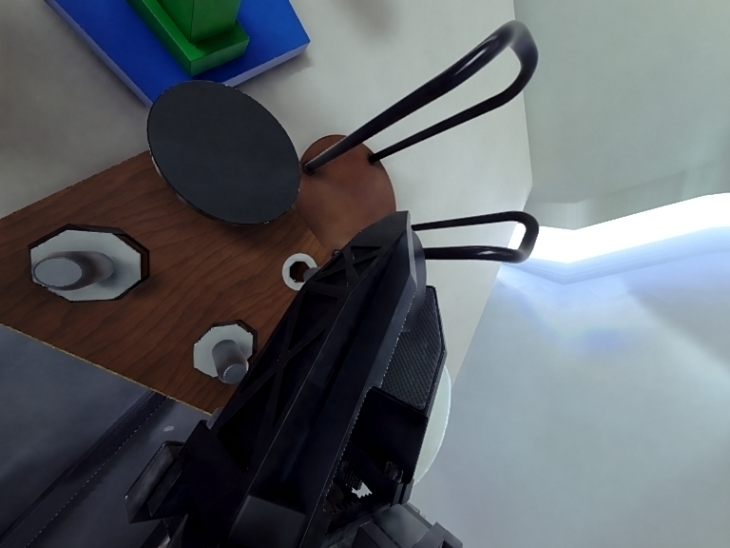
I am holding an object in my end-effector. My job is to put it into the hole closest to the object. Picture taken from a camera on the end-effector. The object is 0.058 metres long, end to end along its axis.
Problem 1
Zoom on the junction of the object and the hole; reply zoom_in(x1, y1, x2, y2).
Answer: zoom_in(240, 230, 340, 330)
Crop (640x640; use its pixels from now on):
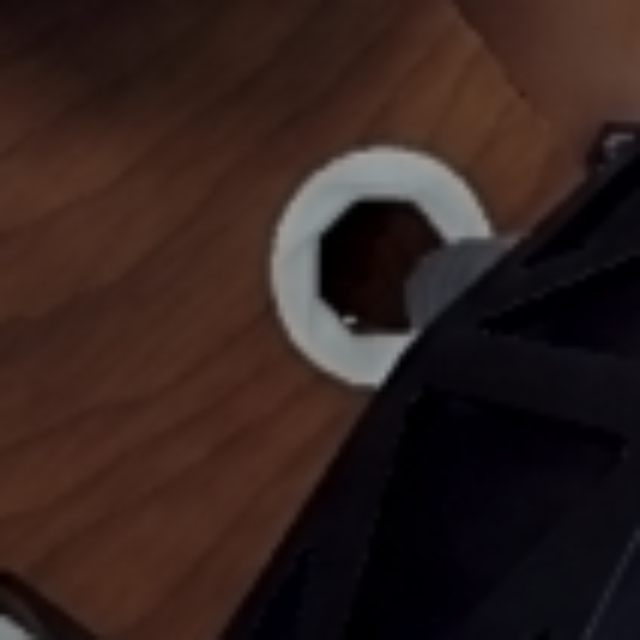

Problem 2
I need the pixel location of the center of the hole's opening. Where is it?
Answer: (389, 268)

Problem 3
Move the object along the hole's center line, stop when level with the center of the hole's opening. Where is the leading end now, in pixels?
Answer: (416, 292)

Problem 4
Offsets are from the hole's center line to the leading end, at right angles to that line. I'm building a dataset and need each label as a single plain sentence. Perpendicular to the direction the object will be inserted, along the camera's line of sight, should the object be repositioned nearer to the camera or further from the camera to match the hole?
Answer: It should be repositioned nearer to the camera.

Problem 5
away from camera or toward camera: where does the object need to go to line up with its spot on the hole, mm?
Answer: toward camera, 3 mm

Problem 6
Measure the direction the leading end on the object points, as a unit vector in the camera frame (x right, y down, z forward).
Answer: [-0.83, -0.02, 0.56]

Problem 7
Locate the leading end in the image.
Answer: (438, 295)

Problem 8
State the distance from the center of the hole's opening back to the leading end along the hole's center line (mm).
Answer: 4

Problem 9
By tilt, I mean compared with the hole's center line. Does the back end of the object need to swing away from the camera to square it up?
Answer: No

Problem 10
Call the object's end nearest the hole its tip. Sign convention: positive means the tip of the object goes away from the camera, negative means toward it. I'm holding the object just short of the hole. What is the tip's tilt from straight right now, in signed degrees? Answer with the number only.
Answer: -14
